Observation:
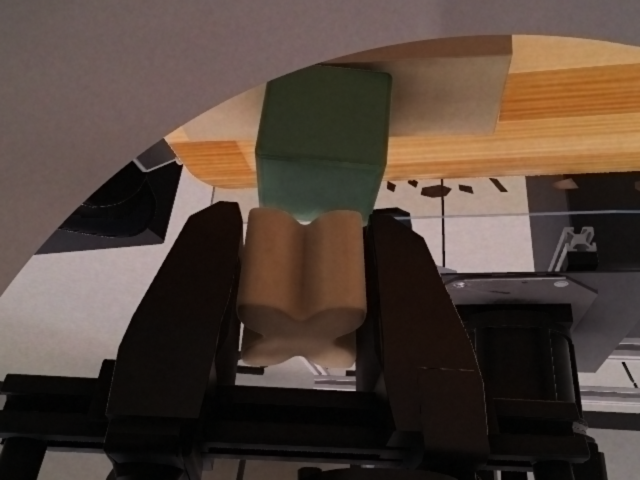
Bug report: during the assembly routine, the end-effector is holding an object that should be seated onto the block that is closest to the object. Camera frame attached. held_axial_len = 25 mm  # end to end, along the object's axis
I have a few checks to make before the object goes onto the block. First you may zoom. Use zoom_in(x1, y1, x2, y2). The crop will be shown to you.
zoom_in(180, 100, 500, 420)
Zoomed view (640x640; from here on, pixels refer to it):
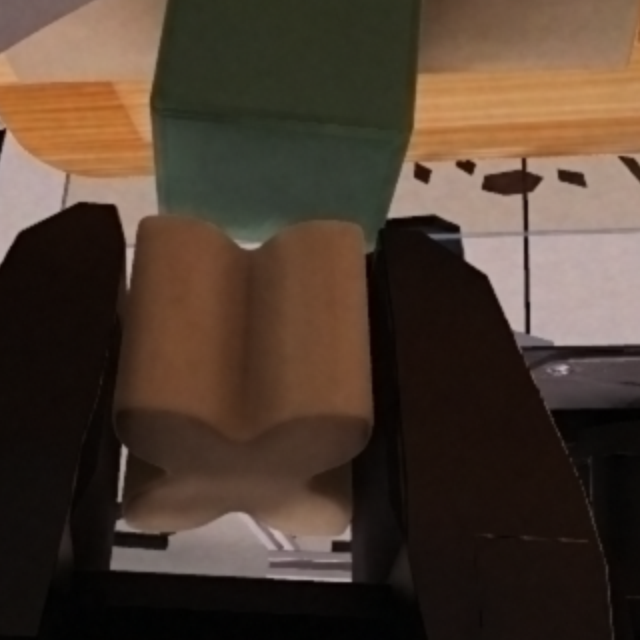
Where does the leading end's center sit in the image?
[247, 287]
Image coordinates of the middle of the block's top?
[272, 192]
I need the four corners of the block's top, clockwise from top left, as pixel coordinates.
[147, 107], [411, 137], [373, 261], [157, 237]
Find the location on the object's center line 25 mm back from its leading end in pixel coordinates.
[239, 479]
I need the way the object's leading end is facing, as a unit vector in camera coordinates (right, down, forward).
[0.01, -0.76, 0.65]
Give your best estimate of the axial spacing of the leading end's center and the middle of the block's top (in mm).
13 mm
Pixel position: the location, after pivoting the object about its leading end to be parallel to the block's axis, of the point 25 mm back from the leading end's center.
[222, 501]
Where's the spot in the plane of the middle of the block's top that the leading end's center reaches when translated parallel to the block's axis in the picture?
[259, 189]
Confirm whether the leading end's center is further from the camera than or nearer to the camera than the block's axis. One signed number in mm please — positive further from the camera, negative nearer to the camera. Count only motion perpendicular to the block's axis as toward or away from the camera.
0
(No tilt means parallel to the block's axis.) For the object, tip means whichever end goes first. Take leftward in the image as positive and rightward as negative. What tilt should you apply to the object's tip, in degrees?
-3°
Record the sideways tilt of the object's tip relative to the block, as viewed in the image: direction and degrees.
Left, 3°
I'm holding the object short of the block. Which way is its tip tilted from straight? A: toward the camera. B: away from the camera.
B
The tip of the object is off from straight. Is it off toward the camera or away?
away
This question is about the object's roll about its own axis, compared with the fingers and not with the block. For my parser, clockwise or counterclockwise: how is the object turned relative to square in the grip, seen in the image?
counterclockwise
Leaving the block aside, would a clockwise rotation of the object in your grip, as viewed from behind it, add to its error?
No
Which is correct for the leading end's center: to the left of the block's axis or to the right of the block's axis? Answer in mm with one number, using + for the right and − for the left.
-2
